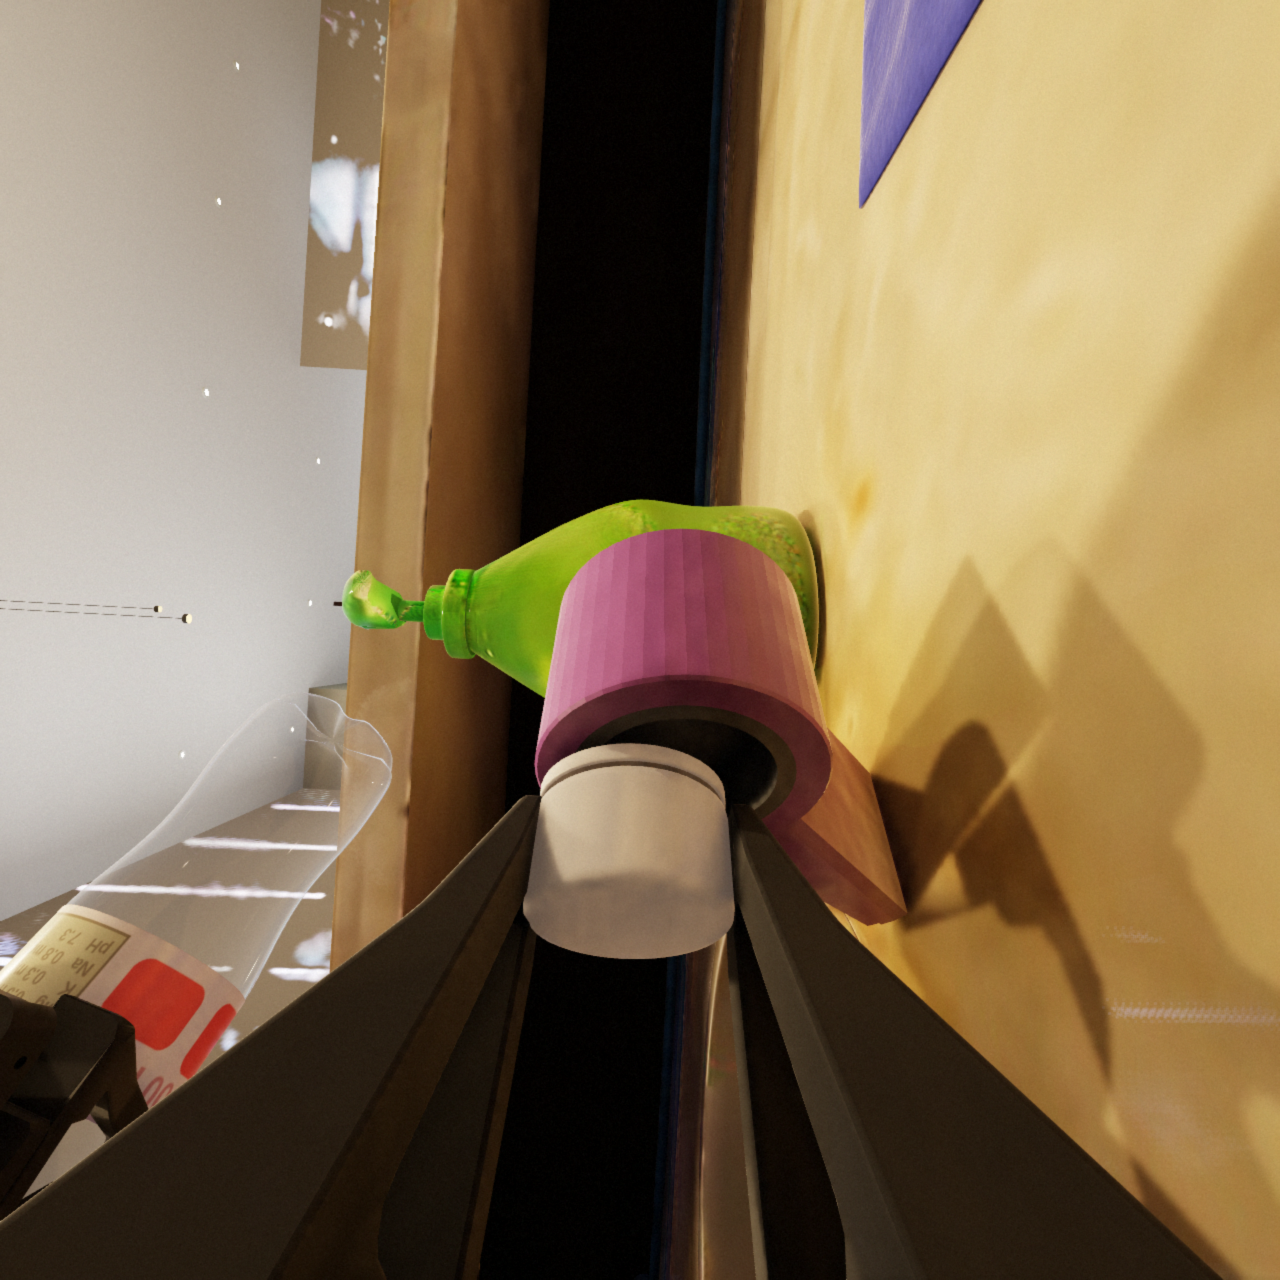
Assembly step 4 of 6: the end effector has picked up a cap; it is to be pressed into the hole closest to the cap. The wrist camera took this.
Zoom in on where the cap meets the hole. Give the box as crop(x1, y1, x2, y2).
crop(350, 580, 900, 1130)
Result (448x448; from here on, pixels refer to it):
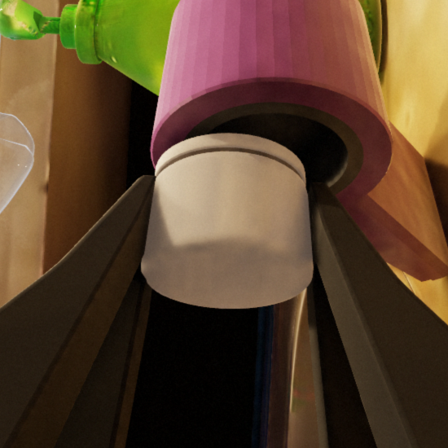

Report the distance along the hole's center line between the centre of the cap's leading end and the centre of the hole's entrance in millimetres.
2.4 mm

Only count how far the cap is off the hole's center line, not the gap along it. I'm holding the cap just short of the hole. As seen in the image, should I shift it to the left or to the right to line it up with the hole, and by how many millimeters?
To the right, 8.3 mm

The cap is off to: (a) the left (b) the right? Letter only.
a

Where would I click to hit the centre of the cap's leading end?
(230, 175)

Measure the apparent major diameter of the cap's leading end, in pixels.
149 px

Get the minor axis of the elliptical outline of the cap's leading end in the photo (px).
78 px

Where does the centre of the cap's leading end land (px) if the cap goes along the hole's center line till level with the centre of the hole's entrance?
(230, 165)

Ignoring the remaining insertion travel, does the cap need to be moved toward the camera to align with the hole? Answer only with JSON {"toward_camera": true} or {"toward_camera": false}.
{"toward_camera": true}

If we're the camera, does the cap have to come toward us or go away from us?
toward us

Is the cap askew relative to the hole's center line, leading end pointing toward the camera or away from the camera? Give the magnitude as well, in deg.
toward, 3 degrees

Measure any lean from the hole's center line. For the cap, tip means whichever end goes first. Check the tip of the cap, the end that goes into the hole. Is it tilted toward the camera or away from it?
Toward the camera
